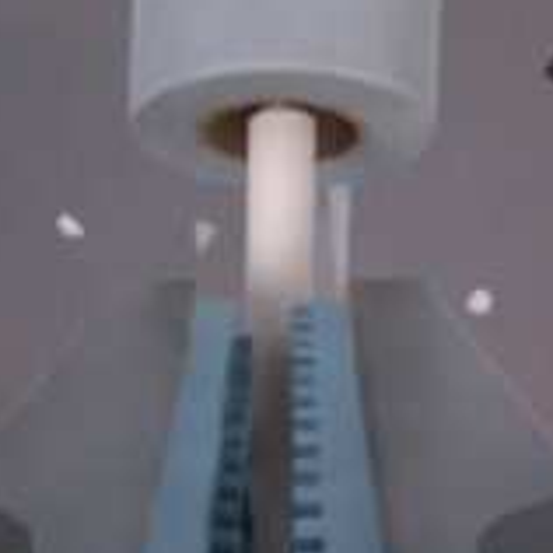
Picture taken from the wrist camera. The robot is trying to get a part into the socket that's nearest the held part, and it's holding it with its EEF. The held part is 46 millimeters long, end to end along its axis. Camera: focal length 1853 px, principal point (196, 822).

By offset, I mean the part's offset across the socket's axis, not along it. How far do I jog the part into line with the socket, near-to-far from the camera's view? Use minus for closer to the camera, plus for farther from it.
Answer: +3.5 mm
